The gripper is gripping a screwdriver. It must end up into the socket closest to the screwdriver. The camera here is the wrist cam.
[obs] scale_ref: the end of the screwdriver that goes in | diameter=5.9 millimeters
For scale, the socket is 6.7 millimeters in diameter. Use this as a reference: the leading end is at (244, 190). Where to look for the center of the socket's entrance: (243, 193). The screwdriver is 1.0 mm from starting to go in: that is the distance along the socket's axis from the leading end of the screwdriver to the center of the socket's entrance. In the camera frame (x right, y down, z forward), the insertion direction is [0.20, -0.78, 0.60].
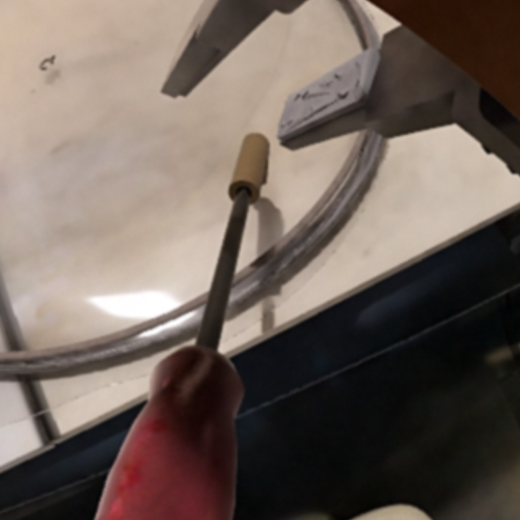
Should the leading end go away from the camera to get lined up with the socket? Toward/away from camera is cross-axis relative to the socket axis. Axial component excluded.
yes
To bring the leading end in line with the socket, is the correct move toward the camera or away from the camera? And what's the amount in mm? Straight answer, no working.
away, 2.0 mm
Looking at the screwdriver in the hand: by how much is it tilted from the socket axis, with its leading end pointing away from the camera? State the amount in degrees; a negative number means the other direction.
+7
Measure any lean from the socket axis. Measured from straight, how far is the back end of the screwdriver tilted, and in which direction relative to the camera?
7°, toward the camera
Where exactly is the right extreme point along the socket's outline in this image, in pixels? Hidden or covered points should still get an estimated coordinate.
(252, 195)
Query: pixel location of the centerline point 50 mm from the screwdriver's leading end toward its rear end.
(226, 265)
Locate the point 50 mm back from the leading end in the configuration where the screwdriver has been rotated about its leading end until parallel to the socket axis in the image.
(222, 280)
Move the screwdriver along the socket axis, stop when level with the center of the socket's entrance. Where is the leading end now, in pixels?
(244, 189)
